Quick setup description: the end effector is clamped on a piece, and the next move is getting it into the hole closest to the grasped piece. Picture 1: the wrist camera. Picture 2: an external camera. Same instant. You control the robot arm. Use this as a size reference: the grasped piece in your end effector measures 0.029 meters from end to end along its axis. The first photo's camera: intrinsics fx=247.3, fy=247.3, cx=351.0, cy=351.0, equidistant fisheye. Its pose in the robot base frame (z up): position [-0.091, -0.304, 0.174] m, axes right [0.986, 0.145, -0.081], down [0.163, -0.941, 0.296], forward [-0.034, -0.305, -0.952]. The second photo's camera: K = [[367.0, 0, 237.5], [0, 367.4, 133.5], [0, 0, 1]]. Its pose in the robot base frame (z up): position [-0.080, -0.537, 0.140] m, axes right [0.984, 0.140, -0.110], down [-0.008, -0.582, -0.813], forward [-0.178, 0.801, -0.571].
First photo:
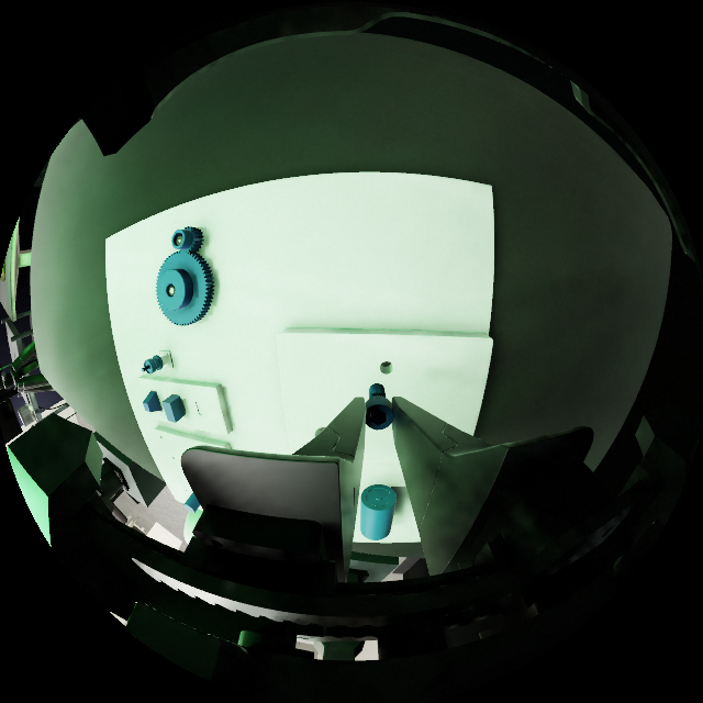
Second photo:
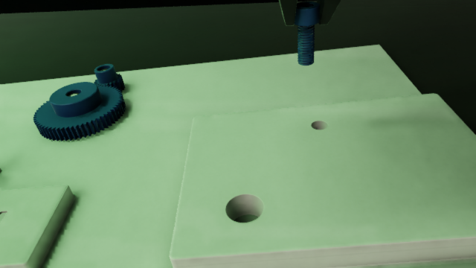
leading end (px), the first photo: (376, 389)
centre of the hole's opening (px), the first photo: (386, 367)
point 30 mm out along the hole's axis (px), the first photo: (389, 387)
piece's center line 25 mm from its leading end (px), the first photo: (377, 414)
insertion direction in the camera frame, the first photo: [0.08, -0.30, 0.95]
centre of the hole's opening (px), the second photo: (319, 125)
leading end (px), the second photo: (305, 62)
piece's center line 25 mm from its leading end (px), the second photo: (305, 13)
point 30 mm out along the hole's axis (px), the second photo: (320, 77)
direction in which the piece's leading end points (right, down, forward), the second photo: [0.10, 0.82, 0.56]
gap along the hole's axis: 38.2 mm
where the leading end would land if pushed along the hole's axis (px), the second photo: (306, 124)
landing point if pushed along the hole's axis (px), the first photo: (375, 364)

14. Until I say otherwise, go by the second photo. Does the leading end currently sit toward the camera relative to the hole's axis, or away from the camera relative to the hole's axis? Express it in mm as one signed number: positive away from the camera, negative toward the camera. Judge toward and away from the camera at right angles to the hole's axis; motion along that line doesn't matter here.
1.0

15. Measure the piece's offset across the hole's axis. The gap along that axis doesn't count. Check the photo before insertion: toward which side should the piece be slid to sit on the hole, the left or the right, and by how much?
The right, 7.5 mm

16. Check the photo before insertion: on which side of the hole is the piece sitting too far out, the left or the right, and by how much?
The left, 7.5 mm
